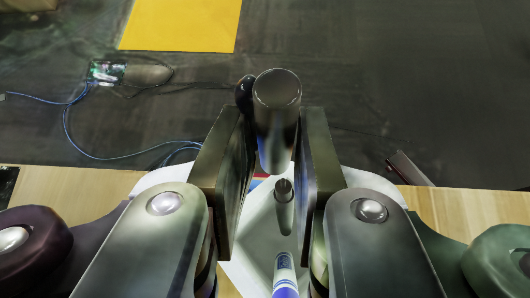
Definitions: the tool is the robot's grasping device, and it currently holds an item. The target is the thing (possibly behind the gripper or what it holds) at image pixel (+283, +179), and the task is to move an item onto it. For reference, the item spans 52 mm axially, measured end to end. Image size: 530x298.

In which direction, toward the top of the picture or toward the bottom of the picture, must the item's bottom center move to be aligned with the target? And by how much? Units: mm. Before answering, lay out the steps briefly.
Bottom at (275, 161), target at (283, 179)
Gap along the axis ≈ 24.5 mm
Pushed straight on, it lands at (275, 176)
Its miss has a component of 3.6 px toward the top of the picture
Scale that way ≈ 1.93 px/mm
Offset = 3.6 / 1.93 = 1.9 mm
Final answer: down, 1.9 mm
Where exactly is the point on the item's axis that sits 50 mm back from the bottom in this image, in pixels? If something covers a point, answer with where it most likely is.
(276, 90)
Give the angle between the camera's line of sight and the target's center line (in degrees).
14 degrees
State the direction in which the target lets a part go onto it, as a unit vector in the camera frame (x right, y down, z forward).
[0.05, 0.36, 0.93]
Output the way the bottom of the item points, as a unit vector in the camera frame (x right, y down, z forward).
[0.03, 0.37, 0.93]
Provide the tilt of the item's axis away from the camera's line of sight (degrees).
19 degrees
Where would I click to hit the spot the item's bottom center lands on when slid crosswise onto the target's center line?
(284, 165)
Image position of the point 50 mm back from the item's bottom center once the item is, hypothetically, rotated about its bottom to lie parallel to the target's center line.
(273, 93)
